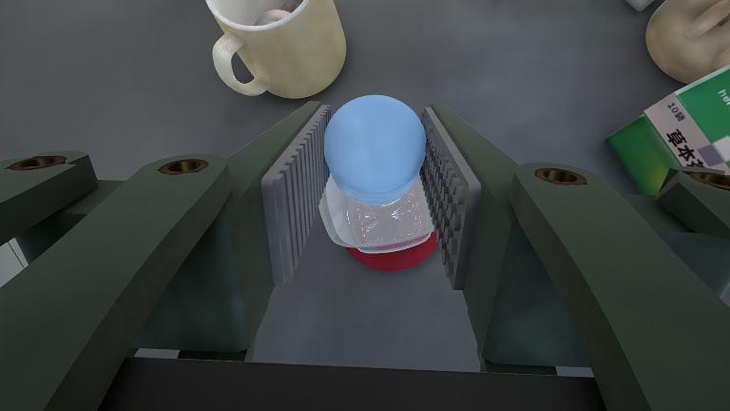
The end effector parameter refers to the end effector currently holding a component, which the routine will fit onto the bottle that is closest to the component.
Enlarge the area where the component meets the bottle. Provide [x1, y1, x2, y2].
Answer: [310, 80, 470, 240]
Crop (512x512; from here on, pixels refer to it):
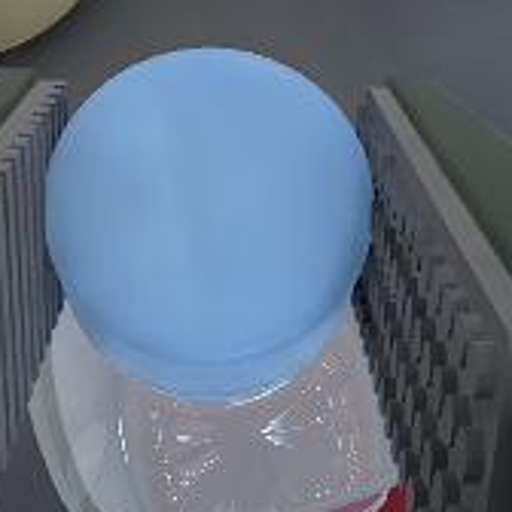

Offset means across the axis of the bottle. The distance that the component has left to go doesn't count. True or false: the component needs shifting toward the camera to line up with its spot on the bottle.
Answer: False

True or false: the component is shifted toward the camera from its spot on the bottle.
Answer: True

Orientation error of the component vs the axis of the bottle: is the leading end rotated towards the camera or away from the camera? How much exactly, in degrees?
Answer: away, 1 degree

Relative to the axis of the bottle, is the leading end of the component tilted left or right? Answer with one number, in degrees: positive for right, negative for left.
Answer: -4

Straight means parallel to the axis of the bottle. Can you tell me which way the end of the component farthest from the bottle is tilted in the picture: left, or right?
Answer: Right

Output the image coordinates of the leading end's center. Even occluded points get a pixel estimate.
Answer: (208, 258)

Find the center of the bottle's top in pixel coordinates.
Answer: (212, 276)

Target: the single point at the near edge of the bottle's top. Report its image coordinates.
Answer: (246, 410)

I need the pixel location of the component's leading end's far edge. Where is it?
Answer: (174, 124)

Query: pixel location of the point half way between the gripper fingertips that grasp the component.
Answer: (209, 189)

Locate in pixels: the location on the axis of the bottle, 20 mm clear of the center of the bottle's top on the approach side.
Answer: (198, 224)

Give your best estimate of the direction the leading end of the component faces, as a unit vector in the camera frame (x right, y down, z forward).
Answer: [0.03, 0.16, 0.99]

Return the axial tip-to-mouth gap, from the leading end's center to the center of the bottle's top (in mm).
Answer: 14 mm

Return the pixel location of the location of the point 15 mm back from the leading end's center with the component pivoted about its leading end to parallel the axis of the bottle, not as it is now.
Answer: (196, 212)

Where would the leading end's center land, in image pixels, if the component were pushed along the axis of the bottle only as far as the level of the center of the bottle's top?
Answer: (216, 291)
